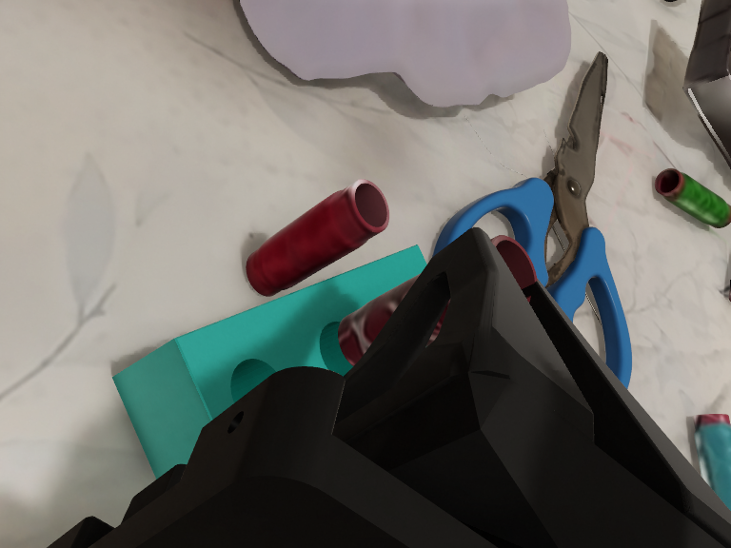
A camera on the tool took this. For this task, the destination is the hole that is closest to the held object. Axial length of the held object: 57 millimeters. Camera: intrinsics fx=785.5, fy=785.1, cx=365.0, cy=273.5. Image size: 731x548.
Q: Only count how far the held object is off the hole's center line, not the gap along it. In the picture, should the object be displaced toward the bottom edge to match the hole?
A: Yes

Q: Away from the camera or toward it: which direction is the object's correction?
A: Toward the camera.

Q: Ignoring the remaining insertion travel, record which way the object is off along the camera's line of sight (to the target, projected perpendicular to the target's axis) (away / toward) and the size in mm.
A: Away, 2.5 mm

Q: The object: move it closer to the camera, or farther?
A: Closer
